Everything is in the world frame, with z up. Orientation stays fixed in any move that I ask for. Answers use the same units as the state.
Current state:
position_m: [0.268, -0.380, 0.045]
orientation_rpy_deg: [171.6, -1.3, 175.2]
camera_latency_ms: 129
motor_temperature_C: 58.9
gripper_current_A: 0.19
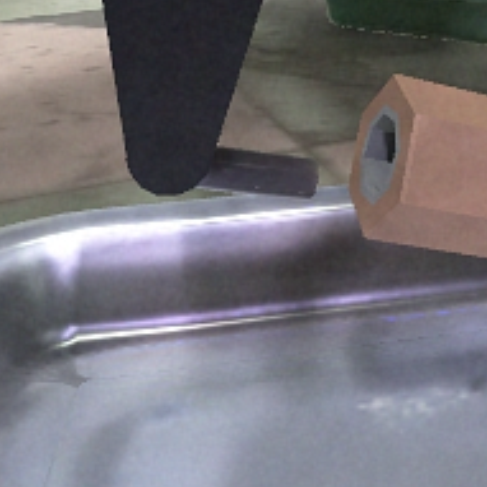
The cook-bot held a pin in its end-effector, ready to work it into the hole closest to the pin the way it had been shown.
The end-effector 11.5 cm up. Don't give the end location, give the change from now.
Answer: [0.000, 0.000, 0.115]
